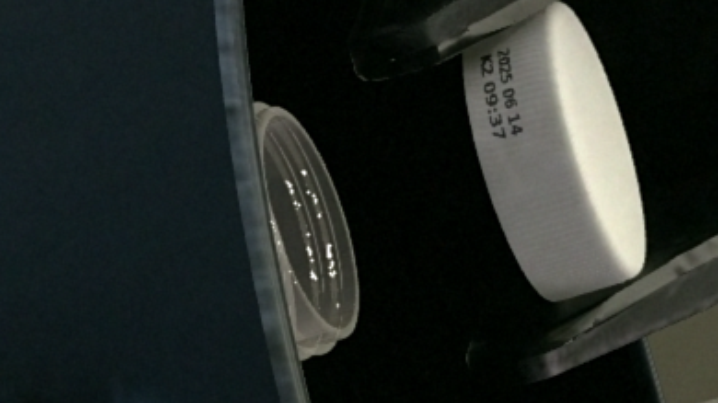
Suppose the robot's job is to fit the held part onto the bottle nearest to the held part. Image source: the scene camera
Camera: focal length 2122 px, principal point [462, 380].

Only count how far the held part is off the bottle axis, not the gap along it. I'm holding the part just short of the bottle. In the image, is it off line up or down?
down
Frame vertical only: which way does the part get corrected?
Toward the top
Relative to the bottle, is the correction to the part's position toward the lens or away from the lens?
Away from the lens
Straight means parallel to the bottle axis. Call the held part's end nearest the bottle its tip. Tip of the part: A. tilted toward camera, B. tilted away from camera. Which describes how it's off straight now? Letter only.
B
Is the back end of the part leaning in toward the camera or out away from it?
toward
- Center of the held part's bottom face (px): [515, 163]
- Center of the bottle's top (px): [311, 221]
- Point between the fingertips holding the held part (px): [516, 196]
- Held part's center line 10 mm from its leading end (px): [584, 142]
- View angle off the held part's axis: 77 degrees
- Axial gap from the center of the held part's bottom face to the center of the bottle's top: 32 mm
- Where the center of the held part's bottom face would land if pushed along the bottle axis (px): [303, 229]
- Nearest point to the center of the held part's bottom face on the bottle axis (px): [520, 156]
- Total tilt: 2 degrees
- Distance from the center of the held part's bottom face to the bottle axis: 5 mm
